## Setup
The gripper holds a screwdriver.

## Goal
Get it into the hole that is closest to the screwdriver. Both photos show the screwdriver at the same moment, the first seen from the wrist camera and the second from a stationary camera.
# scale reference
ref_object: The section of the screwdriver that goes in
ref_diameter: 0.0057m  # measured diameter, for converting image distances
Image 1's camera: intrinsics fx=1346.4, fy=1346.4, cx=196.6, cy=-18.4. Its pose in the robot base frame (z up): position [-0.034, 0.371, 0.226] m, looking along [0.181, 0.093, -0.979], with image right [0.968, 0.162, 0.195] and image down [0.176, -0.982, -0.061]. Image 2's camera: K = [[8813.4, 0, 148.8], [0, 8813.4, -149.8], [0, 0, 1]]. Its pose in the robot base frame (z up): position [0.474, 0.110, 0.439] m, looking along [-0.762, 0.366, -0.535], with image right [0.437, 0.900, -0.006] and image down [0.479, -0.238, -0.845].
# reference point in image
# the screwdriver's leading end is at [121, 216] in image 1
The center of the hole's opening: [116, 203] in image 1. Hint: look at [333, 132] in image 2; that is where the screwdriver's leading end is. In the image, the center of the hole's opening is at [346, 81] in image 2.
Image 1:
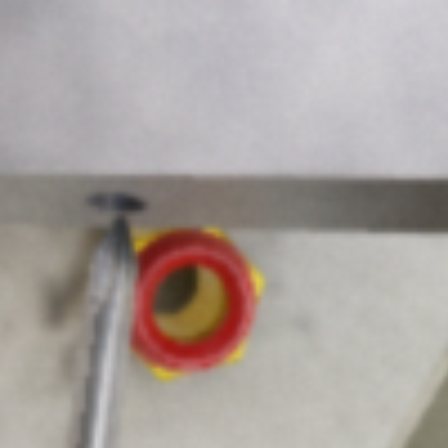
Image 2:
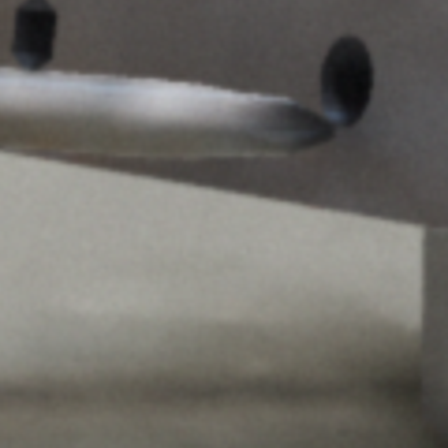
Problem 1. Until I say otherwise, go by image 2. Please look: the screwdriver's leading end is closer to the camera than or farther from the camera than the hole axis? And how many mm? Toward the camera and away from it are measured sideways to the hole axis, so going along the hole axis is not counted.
0.5 mm farther
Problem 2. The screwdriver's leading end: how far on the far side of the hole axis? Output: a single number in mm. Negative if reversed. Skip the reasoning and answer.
0.5
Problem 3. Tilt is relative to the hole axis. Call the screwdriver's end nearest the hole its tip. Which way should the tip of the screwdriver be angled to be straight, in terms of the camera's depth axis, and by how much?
Away from the camera, 2°
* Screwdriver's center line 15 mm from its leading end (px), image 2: [161, 118]
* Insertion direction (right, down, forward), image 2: [0.84, 0.09, 0.54]
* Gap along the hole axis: 0.4 mm
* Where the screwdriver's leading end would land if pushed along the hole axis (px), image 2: [338, 132]
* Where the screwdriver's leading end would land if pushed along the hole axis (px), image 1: [121, 213]
